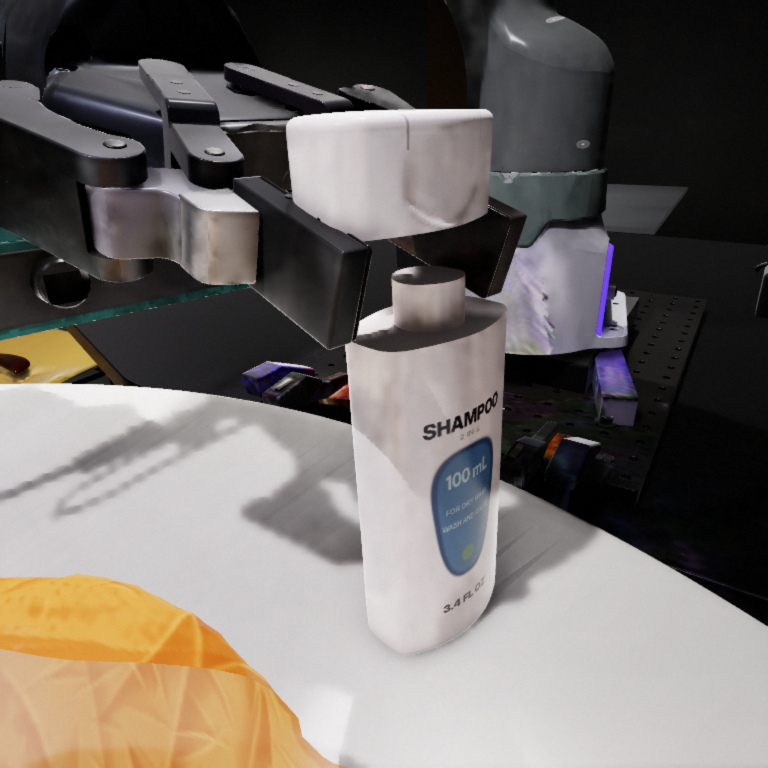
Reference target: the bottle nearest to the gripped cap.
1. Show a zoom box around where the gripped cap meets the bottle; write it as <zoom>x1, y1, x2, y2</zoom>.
<zoom>210, 90, 530, 410</zoom>
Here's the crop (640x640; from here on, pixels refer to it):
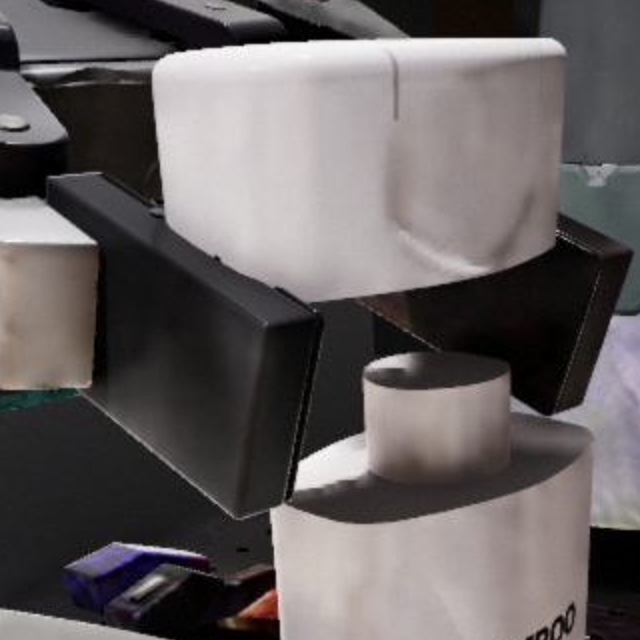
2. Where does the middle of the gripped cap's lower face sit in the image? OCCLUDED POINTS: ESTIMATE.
(373, 259)
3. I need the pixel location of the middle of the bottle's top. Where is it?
(436, 368)
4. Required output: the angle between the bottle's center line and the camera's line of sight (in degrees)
76
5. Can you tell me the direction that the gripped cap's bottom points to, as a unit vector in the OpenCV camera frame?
[0.02, 0.89, 0.45]
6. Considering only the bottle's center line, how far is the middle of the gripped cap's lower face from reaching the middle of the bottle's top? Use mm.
15 mm
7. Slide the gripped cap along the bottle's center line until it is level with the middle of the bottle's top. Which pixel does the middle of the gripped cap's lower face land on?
(378, 391)
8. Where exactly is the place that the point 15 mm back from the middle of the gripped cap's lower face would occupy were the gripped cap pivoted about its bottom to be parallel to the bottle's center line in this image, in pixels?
(366, 111)
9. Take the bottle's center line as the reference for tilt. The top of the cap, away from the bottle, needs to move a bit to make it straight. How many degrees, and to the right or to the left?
2° to the left
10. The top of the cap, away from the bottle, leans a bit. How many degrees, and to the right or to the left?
2° to the right
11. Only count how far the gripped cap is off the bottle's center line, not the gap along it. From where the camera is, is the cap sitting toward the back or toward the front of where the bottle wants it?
front
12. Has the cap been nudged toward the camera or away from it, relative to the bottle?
Toward it
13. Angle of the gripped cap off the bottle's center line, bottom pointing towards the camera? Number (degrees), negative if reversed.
-2
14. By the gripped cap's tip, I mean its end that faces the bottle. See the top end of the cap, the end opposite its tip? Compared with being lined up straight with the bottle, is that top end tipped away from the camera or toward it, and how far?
Toward the camera, 2 degrees.
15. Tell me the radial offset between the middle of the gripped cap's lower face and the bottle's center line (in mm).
12
